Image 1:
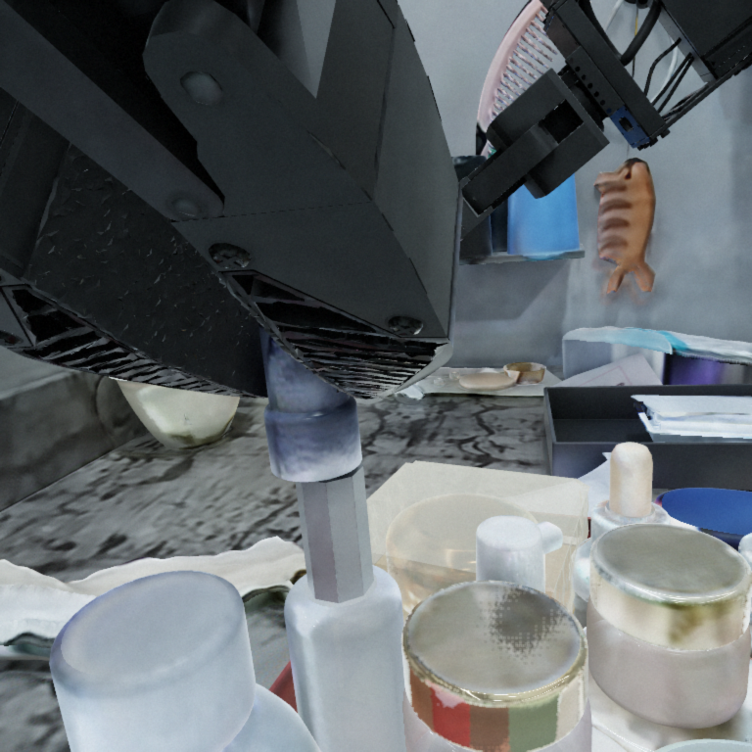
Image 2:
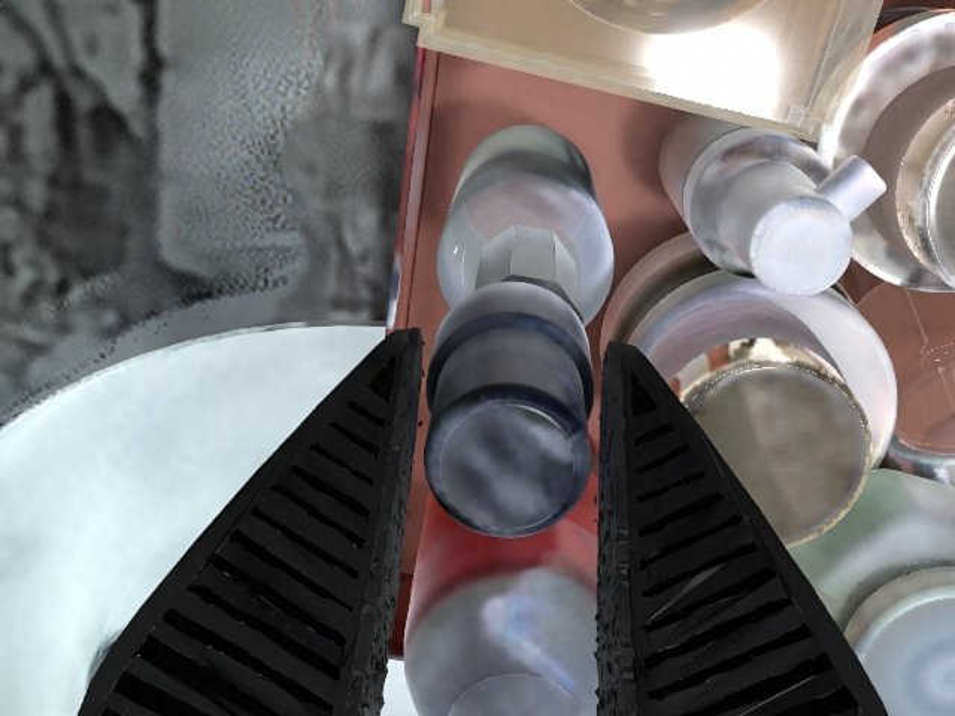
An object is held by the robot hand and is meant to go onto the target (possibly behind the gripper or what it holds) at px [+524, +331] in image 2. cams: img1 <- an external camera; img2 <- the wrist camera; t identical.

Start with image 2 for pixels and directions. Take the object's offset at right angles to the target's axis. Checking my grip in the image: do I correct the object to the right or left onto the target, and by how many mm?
Right, 2 mm
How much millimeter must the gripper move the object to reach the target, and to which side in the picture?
2 mm to the right
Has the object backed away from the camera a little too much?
Yes
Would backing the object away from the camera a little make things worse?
Yes
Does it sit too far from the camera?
Yes.
